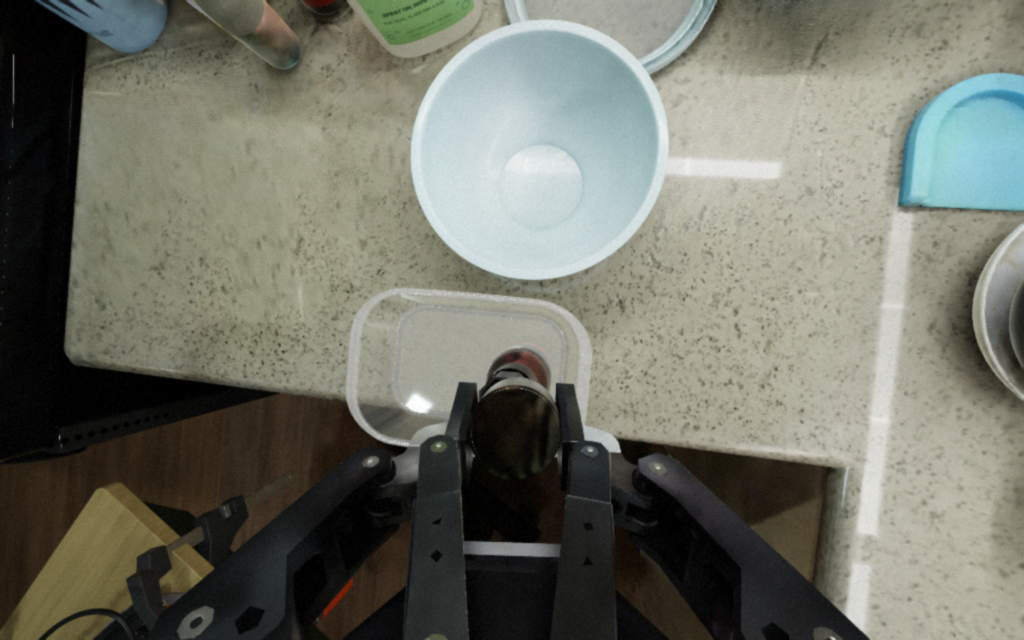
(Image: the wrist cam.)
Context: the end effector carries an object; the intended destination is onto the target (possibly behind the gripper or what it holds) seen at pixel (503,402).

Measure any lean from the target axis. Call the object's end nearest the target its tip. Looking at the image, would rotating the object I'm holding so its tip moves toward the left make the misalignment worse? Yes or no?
Yes

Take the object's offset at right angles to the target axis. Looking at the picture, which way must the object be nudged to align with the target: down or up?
Down

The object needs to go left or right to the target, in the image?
Left

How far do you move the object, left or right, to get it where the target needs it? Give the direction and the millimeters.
11.8 mm left

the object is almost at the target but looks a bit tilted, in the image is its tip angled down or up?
its tip is angled down.

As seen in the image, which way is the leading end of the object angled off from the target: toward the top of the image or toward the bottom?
bottom
